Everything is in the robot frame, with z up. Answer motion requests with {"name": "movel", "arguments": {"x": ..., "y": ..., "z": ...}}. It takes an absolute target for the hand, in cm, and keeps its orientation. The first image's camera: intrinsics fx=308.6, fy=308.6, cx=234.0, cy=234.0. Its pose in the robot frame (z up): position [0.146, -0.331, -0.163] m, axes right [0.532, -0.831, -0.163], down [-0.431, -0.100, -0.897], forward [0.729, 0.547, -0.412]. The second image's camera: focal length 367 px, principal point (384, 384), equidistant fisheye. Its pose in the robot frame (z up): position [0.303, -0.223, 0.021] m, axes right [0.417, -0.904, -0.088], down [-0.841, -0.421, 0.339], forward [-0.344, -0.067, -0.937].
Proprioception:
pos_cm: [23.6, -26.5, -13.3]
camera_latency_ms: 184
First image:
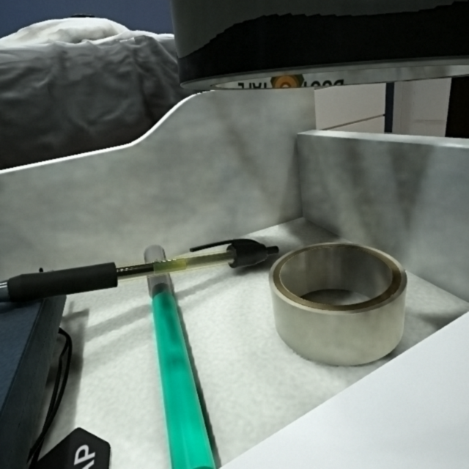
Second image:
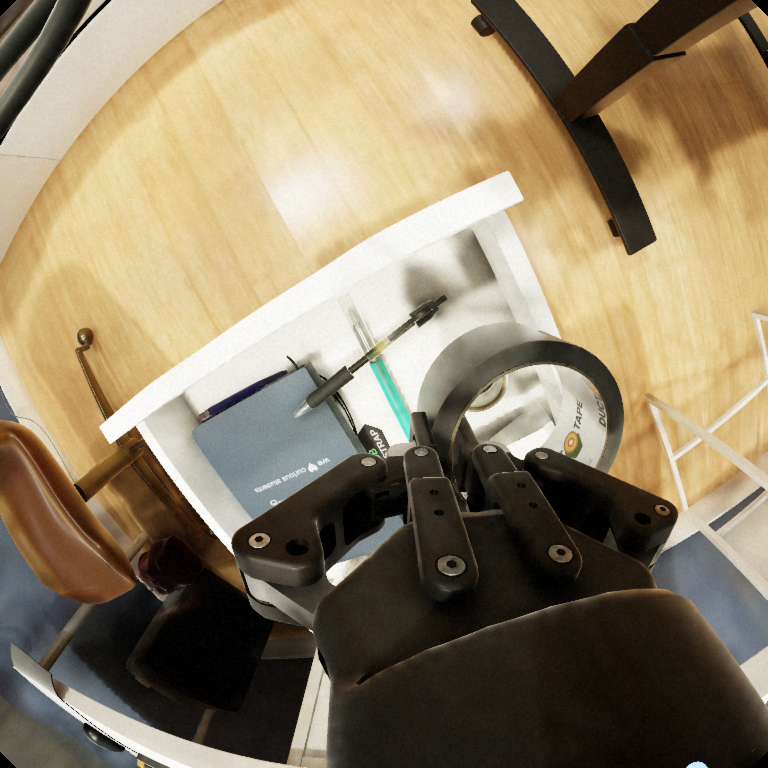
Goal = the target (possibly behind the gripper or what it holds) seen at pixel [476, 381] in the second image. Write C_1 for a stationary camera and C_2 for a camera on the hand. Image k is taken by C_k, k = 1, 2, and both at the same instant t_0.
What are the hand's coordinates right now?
[23.6, -26.5, -13.3]
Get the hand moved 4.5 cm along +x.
{"name": "movel", "arguments": {"x": 28.1, "y": -26.5, "z": -13.3}}
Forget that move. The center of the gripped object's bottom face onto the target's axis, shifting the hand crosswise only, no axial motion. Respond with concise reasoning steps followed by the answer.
Now at [23.6, -26.5, -13.3]
Move by [-0.9, 0.2, 0.0]
x: 23.6 - 0.9 = 22.7
y: -26.5 + 0.2 = -26.3
z: -13.3 + 0.0 = -13.3
Final answer: {"name": "movel", "arguments": {"x": 22.7, "y": -26.3, "z": -13.3}}
